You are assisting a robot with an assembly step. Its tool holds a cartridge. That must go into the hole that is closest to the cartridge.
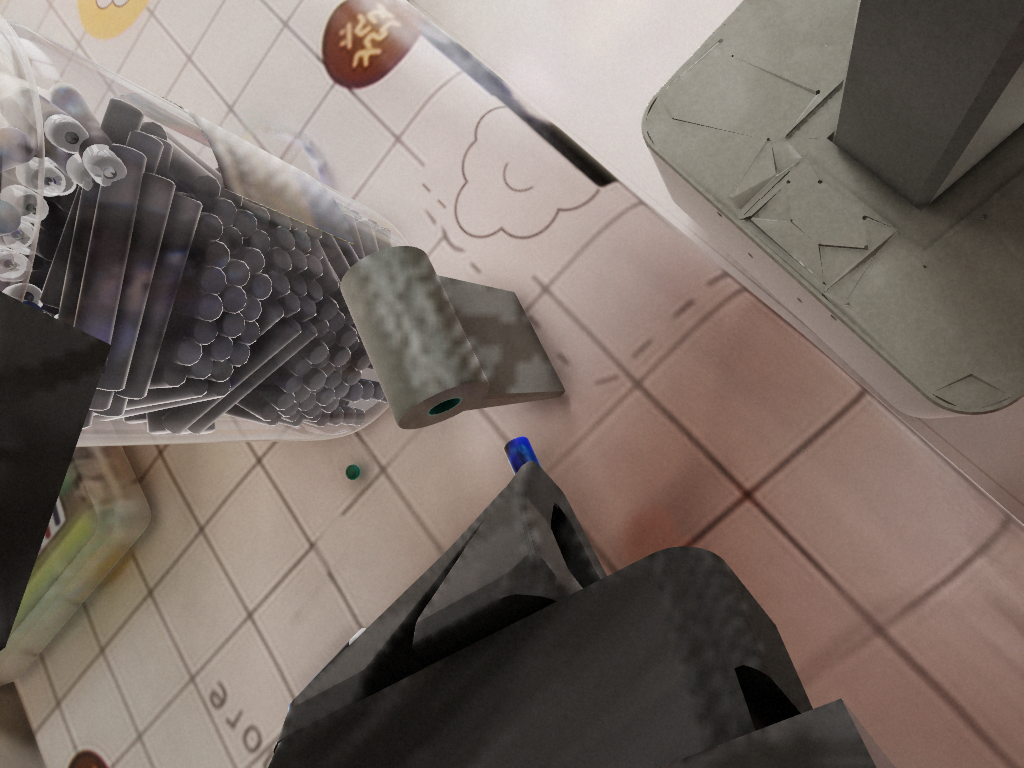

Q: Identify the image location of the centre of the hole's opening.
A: (444, 406)
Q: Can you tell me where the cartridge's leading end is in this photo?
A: (514, 442)
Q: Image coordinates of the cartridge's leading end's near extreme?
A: (513, 437)
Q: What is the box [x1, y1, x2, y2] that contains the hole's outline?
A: [428, 398, 460, 414]
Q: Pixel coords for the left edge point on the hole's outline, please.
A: (429, 413)
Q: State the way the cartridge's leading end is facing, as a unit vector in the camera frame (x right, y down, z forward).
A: [-0.40, -0.82, 0.41]
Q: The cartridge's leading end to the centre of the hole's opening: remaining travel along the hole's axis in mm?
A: 15.1 mm
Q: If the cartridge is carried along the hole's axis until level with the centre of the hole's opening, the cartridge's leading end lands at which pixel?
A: (492, 394)
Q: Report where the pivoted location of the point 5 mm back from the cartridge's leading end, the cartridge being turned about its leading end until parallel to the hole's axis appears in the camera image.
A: (522, 458)
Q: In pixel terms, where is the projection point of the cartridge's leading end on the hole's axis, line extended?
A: (467, 457)
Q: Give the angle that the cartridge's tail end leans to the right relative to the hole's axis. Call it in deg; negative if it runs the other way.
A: -1
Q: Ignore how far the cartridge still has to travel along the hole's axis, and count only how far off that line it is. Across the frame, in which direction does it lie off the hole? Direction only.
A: right
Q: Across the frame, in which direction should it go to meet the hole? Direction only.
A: left
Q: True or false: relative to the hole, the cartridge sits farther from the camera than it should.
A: True
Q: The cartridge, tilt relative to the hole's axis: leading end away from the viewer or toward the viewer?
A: Away
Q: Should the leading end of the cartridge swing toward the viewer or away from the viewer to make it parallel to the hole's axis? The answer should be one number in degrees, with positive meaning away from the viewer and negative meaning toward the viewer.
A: -9
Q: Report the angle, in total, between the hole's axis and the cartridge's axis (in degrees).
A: 9
